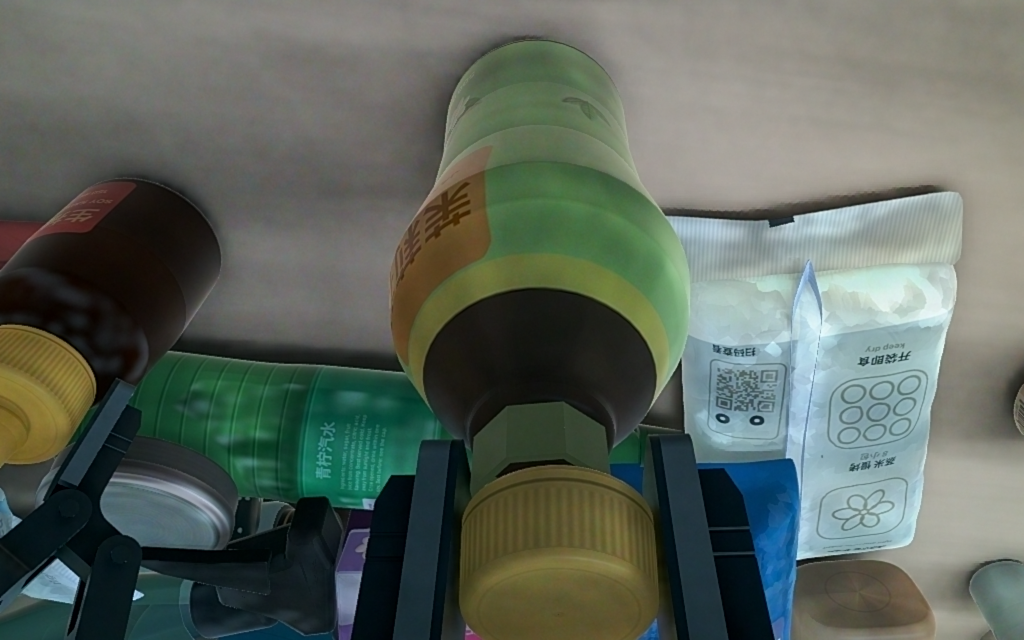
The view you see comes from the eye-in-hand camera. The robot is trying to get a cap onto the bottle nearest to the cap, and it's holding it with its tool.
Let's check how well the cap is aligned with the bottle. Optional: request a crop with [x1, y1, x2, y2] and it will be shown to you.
[330, 320, 650, 640]
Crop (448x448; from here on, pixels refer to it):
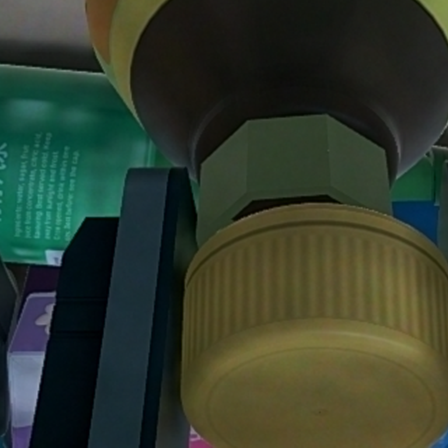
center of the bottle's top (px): [298, 258]
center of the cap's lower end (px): [318, 285]
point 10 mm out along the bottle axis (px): [300, 322]
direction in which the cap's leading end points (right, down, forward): [0.03, -0.63, 0.77]
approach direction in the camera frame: [0.01, -0.57, 0.82]
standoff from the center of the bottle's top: 7 mm
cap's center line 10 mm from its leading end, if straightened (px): [321, 355]
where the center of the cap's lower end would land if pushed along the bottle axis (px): [316, 240]
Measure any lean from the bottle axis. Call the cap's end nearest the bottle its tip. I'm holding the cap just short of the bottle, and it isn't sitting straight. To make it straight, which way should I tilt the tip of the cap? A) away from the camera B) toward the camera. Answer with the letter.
A
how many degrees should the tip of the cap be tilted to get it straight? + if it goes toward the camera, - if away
-4°
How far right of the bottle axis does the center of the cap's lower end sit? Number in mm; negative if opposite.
2
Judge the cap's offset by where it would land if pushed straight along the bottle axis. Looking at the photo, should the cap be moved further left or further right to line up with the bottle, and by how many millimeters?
Further left, 2 mm
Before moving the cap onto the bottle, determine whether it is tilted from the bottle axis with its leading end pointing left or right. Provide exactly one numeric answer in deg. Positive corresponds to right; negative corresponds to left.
1
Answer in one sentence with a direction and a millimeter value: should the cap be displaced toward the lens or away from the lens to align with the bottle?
It should be displaced 3 mm away from the lens.
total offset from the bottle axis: 4 mm
